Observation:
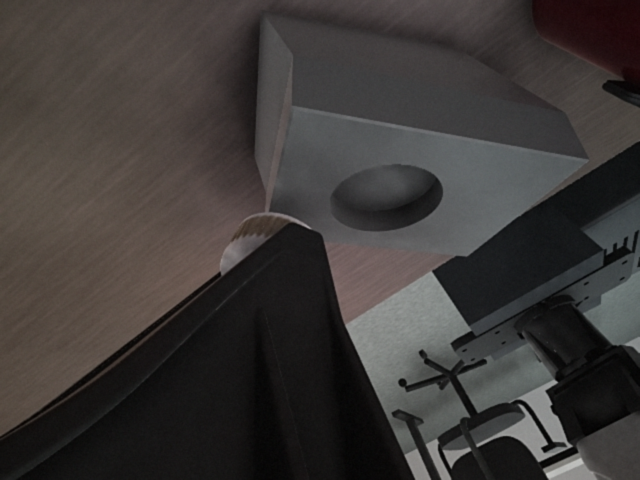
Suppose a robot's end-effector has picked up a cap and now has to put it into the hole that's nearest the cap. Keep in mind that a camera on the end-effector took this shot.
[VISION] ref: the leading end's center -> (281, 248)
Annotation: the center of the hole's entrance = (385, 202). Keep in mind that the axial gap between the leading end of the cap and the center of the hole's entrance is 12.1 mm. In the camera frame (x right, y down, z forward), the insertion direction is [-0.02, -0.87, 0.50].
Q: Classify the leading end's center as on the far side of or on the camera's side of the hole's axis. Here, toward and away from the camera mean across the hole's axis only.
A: far side

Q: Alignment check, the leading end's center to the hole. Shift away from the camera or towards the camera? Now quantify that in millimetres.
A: towards, 6 mm

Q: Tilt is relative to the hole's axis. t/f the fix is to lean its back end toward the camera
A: false
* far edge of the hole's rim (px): (380, 231)
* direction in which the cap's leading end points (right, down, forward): [0.23, -0.67, 0.71]
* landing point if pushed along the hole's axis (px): (282, 217)
